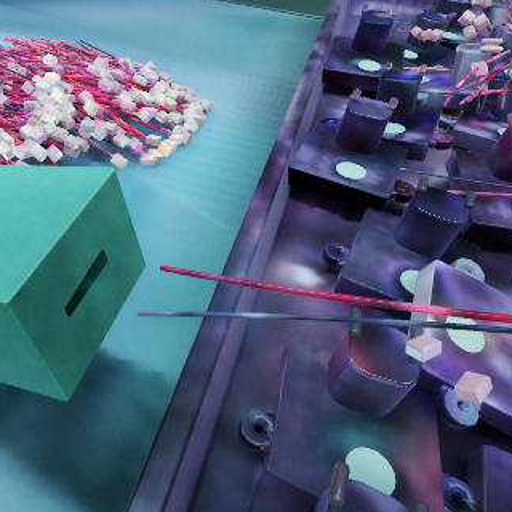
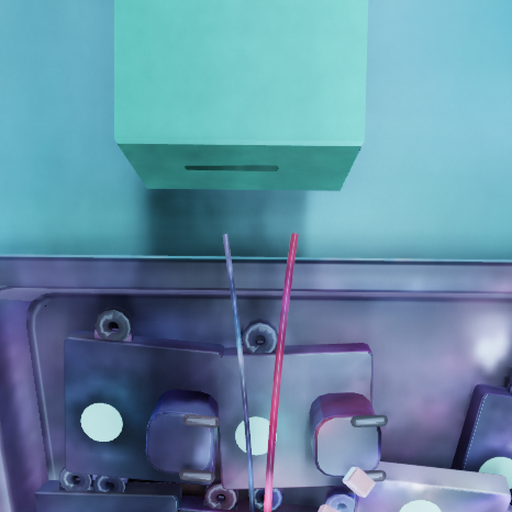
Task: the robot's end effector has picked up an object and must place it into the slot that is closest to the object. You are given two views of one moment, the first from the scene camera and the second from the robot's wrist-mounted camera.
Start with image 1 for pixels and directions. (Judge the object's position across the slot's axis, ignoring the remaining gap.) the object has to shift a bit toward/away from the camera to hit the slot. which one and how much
toward, 6.9 mm

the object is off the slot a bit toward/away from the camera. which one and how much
away, 6.9 mm

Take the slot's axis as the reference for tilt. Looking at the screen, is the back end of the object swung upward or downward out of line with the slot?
upward

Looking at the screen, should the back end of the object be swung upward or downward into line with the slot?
downward

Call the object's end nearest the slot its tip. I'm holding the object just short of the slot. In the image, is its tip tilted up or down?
Down

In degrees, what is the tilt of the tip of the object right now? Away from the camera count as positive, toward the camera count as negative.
+2°

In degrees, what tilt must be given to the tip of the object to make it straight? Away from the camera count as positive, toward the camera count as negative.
-2°

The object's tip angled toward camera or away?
away
